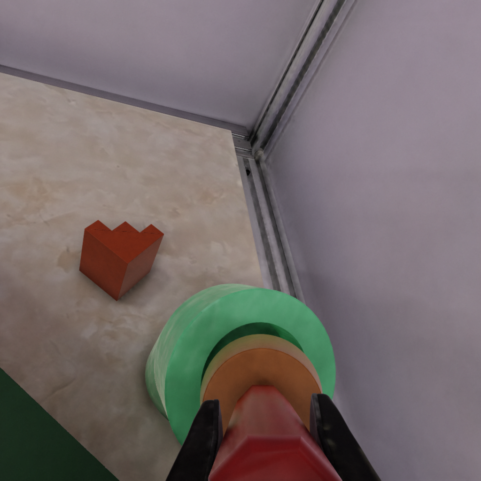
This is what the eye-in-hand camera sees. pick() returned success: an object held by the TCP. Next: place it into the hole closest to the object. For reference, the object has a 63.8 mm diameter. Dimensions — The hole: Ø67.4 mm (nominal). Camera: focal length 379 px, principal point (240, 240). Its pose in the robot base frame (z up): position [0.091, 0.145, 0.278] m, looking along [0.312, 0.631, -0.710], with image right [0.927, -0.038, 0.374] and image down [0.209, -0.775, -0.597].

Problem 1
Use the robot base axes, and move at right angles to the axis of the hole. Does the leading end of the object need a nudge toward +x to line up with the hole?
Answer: yes
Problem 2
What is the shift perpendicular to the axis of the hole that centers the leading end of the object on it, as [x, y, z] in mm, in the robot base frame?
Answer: [6.5, 1.9, 1.3]
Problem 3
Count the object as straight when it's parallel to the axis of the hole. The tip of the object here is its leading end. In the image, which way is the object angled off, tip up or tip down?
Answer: Tip down
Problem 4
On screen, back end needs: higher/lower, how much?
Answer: Lower, 14°
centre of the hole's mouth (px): (257, 380)
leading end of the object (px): (261, 397)
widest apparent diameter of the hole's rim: 121 px
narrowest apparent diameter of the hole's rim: 105 px
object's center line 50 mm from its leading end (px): (262, 411)
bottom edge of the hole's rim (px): (257, 440)
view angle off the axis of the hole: 27 deg
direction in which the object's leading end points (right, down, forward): [0.04, 0.28, 0.96]
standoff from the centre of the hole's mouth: 23 mm
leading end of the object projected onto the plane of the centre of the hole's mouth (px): (246, 383)
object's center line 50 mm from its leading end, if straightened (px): (309, 440)
